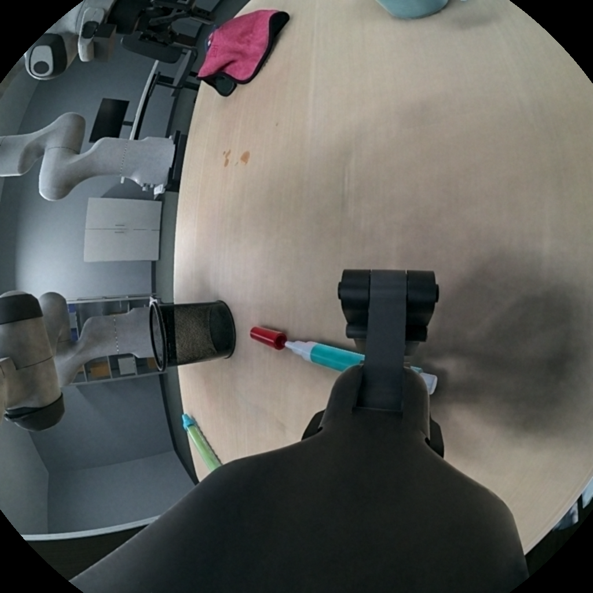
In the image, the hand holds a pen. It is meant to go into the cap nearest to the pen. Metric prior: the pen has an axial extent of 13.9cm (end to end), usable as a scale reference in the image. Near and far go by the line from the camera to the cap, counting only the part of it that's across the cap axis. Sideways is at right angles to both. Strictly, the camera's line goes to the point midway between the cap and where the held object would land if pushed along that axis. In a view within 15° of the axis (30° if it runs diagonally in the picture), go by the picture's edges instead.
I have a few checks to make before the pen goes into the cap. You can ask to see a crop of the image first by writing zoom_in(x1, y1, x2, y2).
zoom_in(230, 290, 330, 390)
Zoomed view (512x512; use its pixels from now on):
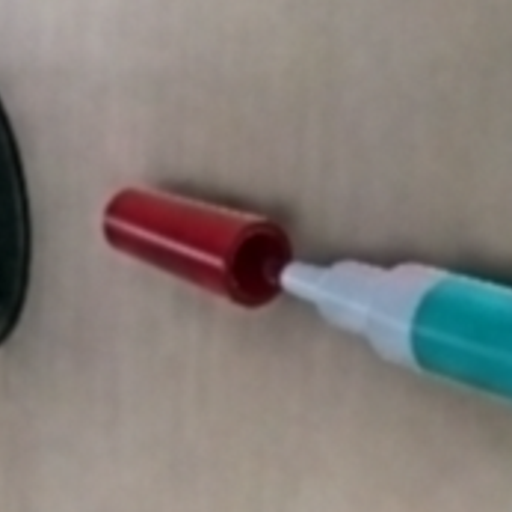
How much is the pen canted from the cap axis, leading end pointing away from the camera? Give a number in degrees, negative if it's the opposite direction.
1
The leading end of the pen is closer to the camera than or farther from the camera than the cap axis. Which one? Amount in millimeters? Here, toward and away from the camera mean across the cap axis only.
2 mm closer
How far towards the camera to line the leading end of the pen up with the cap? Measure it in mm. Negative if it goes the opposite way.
-2
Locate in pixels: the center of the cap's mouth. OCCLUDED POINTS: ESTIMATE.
[259, 264]
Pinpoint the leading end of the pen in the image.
[267, 268]
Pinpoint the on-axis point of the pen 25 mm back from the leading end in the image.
[362, 299]
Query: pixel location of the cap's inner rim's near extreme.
[234, 256]
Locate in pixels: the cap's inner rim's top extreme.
[270, 232]
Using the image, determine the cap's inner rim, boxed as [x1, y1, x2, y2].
[232, 231, 285, 297]
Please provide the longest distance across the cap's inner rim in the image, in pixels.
68
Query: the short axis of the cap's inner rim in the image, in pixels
51
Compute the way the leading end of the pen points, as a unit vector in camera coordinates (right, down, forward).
[-0.67, -0.07, 0.74]
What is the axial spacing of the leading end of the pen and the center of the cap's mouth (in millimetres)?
5
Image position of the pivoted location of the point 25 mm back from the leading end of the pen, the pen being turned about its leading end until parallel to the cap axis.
[363, 300]
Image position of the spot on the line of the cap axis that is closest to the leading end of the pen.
[275, 270]
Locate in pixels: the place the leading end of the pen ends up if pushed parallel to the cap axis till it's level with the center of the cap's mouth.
[251, 263]
